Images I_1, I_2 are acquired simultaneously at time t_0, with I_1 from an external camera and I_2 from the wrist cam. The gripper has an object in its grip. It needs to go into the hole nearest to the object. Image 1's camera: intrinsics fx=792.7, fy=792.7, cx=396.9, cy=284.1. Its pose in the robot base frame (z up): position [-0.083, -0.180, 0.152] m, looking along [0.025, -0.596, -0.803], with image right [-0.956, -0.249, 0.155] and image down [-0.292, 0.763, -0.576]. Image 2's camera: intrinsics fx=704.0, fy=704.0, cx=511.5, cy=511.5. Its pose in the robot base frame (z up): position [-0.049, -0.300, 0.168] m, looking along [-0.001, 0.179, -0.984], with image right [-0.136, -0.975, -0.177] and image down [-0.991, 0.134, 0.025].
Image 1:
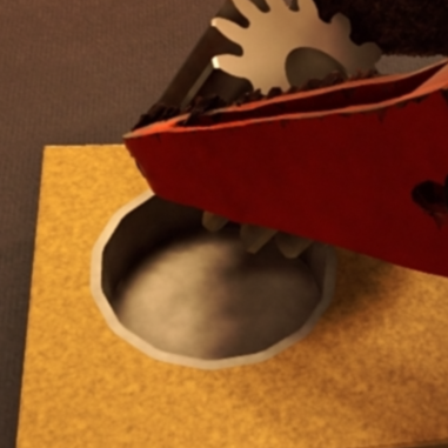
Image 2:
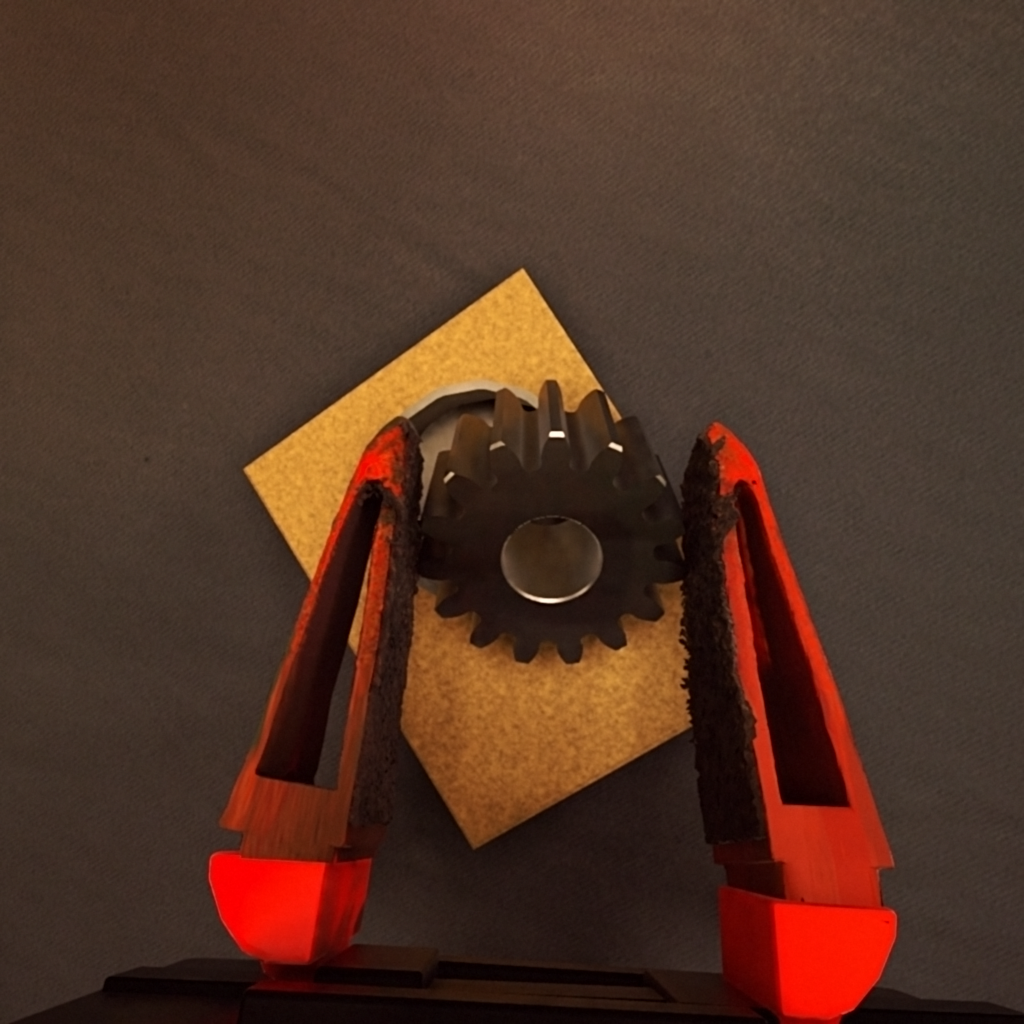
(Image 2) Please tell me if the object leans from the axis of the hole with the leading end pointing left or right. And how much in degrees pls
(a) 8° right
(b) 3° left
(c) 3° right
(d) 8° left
d
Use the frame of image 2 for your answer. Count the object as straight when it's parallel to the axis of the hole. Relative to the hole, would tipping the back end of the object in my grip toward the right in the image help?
No
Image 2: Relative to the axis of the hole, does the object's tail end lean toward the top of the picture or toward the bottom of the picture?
down
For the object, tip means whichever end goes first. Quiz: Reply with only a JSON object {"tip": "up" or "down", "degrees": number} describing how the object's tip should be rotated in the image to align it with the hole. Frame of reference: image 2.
{"tip": "down", "degrees": 27}
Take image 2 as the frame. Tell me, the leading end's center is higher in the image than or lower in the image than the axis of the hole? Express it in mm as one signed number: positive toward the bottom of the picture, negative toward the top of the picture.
-1
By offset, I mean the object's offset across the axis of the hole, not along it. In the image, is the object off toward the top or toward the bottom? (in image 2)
Top
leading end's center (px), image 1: (255, 162)
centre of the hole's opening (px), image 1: (217, 263)
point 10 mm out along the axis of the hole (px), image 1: (215, 231)
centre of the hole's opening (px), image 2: (476, 493)
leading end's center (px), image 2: (547, 489)
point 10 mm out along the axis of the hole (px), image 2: (465, 493)
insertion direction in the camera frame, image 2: [0.18, -0.02, 0.98]
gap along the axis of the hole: 13 mm
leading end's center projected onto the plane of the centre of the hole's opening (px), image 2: (555, 489)
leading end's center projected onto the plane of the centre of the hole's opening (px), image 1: (254, 206)
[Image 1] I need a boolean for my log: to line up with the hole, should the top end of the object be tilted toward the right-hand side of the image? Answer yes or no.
no
